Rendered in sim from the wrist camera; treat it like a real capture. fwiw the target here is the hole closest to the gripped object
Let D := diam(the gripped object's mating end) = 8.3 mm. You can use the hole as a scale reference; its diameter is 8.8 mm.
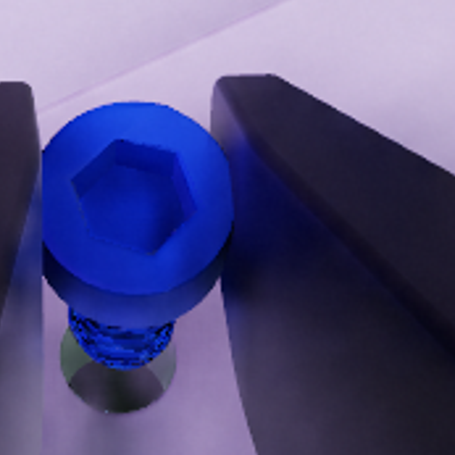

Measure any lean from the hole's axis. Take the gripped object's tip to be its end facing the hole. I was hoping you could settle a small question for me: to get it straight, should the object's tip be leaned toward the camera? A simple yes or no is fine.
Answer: Yes
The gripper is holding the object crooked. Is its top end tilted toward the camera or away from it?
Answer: toward
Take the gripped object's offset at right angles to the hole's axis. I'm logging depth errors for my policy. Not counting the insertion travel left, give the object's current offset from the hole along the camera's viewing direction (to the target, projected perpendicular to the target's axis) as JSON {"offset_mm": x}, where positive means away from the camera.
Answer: {"offset_mm": 1.9}
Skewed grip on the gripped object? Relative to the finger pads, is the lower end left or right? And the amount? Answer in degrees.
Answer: right, 3 degrees
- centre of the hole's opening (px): (117, 355)
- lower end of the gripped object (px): (121, 316)
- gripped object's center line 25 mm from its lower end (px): (127, 215)
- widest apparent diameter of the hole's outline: 115 px
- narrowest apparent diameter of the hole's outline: 109 px
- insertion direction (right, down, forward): [0.07, 0.50, 0.87]
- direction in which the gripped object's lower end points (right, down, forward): [0.07, 0.43, 0.90]
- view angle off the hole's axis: 18 degrees
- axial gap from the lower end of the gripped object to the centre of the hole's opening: 3.8 mm
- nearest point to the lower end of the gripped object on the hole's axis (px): (118, 339)
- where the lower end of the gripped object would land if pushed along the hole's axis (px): (120, 332)
